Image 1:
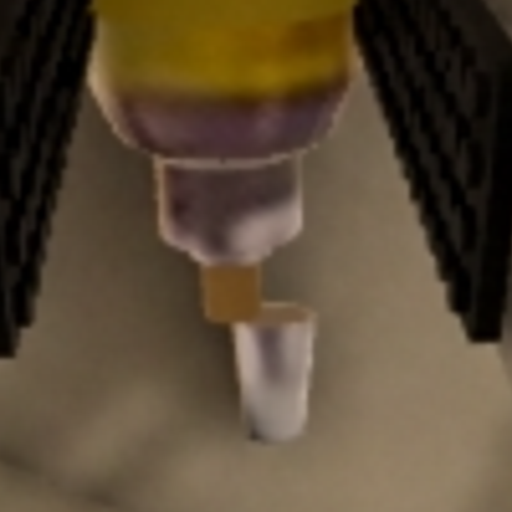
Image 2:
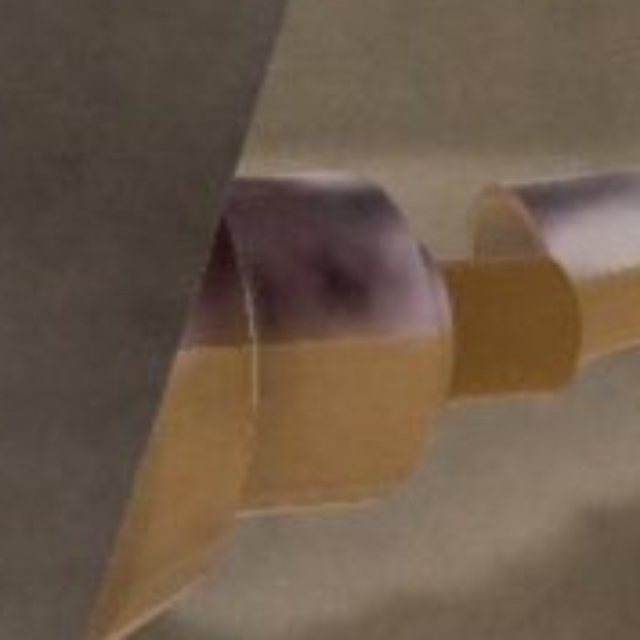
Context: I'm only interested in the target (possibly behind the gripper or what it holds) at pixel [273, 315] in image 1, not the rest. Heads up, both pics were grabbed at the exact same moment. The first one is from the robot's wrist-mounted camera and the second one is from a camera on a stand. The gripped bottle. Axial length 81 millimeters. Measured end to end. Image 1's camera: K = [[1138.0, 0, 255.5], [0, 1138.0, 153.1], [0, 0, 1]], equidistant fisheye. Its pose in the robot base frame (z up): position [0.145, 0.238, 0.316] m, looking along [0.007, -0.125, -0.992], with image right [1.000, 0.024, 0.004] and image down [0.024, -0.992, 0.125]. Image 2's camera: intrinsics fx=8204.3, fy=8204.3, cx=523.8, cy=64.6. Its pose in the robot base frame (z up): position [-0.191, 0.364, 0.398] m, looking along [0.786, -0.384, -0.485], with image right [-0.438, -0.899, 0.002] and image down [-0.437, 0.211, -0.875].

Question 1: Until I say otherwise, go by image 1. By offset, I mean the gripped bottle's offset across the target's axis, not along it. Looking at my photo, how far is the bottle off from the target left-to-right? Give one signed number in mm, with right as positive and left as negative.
-5.1 mm
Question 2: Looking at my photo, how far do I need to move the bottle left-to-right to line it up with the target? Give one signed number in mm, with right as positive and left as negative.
+5.1 mm
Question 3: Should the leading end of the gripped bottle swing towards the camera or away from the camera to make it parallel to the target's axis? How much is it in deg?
towards, 9.9 degrees
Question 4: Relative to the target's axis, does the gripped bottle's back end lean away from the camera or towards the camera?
towards
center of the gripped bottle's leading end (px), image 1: (233, 310)
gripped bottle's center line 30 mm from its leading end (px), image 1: (225, 84)
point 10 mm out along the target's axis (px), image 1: (272, 240)
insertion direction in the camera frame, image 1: [0.01, 0.99, 0.16]
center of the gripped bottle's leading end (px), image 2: (545, 324)
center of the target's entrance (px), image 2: (513, 281)
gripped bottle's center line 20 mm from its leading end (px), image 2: (214, 349)
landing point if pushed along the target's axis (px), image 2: (558, 321)
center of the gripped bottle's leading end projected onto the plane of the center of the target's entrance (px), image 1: (233, 316)
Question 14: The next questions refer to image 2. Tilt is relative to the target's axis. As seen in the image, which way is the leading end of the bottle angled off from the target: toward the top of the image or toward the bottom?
bottom
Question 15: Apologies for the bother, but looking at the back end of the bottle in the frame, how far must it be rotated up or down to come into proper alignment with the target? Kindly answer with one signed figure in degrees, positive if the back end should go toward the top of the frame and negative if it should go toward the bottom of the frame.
-7.9°
